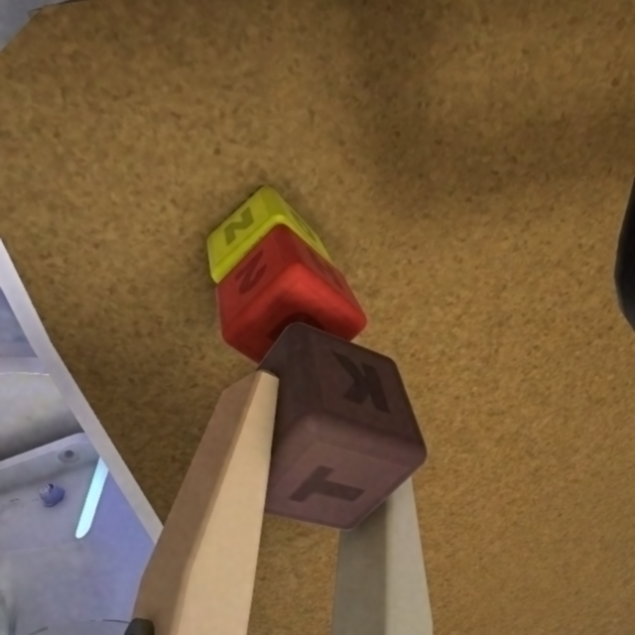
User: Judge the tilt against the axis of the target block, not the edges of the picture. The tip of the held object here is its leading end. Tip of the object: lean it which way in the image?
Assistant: Left
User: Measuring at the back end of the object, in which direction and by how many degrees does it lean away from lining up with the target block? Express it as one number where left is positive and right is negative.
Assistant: +6.2°
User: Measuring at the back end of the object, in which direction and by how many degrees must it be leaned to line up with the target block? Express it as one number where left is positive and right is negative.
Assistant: -6.2°
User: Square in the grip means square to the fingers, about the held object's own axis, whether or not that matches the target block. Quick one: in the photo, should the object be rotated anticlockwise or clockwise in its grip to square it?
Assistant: It should be rotated clockwise in its grip.
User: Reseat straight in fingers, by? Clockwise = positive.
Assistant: +6.0°
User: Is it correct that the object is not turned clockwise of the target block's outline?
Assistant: Yes
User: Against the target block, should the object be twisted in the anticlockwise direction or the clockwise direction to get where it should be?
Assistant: clockwise
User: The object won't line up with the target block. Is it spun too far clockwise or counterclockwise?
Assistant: It's spun 15.5° too far counterclockwise.
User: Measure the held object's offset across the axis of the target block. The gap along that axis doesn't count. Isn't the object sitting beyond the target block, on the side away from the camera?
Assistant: Yes
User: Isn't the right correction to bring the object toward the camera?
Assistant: Yes
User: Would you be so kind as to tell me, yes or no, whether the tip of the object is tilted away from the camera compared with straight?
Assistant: No
